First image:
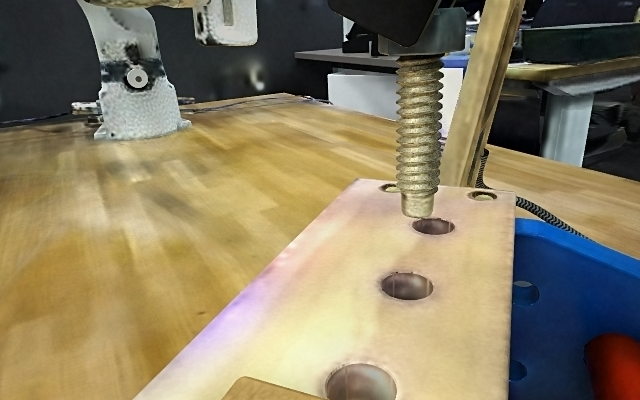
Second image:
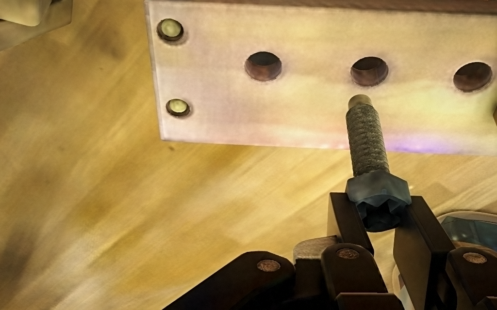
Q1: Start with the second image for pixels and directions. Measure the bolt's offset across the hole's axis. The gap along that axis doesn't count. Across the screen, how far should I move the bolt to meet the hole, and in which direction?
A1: 5.1 mm to the right
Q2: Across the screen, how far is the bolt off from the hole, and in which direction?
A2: 5.1 mm to the left
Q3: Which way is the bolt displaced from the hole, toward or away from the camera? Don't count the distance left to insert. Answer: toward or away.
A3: toward
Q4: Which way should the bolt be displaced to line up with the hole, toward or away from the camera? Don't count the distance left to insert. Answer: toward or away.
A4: away
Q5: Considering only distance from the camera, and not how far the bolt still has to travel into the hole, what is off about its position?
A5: It is too close to the camera
